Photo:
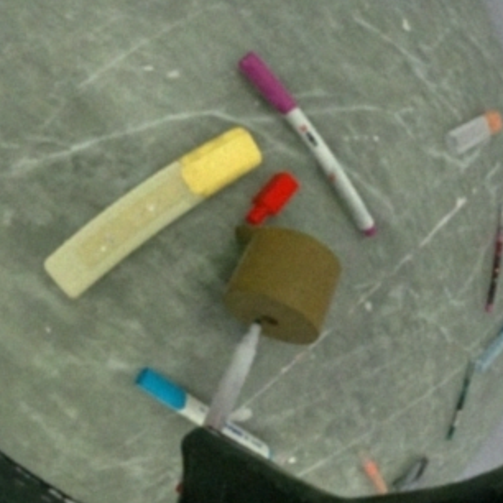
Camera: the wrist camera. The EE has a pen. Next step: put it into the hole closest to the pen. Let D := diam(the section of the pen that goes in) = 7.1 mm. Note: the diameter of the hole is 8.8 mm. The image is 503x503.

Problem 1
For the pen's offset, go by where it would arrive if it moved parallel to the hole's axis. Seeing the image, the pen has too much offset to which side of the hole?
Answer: The left
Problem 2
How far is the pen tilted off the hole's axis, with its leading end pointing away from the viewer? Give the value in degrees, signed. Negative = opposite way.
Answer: 3
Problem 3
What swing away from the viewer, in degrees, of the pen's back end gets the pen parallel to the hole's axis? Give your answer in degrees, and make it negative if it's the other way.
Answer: 3
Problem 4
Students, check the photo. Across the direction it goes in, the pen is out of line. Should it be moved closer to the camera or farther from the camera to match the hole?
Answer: Closer
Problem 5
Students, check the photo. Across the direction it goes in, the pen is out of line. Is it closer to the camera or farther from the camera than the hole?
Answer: Farther
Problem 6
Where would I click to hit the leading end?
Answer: x=259, y=319
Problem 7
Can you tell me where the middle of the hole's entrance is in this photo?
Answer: x=269, y=320
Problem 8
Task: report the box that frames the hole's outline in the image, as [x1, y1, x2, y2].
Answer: [260, 315, 278, 325]
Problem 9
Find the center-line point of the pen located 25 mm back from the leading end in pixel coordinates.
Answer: x=238, y=366
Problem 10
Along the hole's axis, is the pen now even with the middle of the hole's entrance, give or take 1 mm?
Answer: Yes
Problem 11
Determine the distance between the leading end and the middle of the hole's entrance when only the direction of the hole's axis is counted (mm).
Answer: 0
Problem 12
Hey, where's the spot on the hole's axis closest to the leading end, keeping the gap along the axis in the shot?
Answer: x=269, y=321
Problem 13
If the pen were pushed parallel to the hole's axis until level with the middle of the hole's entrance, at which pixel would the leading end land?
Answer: x=259, y=318
